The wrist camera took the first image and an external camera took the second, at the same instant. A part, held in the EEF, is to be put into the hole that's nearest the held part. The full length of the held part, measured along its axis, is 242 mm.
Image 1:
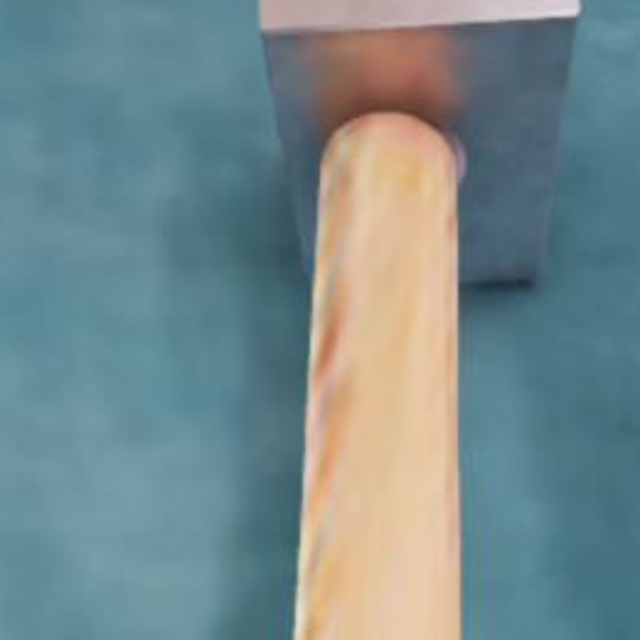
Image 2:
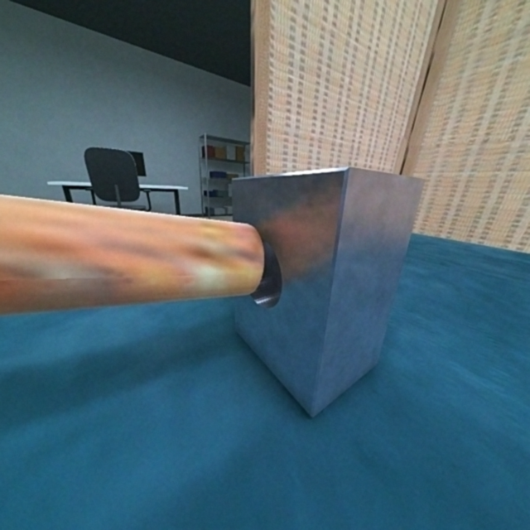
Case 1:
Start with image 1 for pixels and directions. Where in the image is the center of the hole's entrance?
[396, 168]
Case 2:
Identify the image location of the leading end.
[388, 166]
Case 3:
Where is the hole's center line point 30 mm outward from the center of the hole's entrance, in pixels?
[405, 299]
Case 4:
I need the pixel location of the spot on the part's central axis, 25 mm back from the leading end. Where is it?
[386, 264]
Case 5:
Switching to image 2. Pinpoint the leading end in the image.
[247, 260]
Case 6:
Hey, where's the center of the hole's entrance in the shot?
[259, 273]
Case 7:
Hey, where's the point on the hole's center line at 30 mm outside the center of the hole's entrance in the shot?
[176, 292]
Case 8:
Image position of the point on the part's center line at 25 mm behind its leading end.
[174, 258]
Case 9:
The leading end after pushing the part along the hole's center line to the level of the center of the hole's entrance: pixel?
[256, 258]
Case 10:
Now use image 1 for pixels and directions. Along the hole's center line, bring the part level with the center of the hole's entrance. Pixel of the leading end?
[387, 148]
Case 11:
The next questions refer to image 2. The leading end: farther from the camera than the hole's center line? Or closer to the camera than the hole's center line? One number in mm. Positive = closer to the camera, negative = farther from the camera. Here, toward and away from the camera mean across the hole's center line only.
1
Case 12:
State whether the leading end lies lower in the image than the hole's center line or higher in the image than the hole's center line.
Higher
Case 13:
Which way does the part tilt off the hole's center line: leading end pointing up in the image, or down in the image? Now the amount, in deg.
10° down
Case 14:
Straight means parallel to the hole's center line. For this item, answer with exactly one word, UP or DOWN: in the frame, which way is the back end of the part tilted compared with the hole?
UP
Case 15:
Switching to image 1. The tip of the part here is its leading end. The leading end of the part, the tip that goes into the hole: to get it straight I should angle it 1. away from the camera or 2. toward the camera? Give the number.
2
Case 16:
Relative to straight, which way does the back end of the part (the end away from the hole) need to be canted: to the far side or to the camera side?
Far side
